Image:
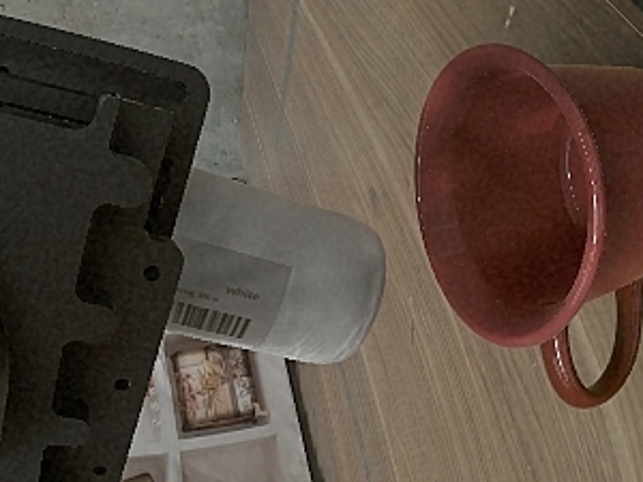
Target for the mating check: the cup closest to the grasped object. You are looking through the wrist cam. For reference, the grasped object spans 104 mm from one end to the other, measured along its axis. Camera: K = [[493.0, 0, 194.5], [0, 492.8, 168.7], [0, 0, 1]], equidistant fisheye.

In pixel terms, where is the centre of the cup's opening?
[484, 199]

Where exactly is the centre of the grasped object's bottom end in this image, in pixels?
[359, 296]

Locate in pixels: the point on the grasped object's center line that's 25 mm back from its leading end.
[289, 278]

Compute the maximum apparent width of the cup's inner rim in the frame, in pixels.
283

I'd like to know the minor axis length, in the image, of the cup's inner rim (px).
166

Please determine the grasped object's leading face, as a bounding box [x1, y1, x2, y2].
[334, 235, 390, 358]

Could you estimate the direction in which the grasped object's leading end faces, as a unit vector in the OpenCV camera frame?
[0.96, 0.28, 0.00]

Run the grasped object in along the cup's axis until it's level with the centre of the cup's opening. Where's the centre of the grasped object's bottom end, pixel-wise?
[451, 277]

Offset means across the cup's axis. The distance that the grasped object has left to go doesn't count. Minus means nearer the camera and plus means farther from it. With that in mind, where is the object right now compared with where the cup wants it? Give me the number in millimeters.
+28.1 mm

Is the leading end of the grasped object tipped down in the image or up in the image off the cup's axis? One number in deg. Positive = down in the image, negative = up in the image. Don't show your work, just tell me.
22.7

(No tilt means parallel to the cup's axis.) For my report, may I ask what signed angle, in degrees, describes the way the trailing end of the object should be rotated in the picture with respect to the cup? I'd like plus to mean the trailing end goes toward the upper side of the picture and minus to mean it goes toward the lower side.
-22.7°

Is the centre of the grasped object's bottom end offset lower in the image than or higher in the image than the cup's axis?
Lower
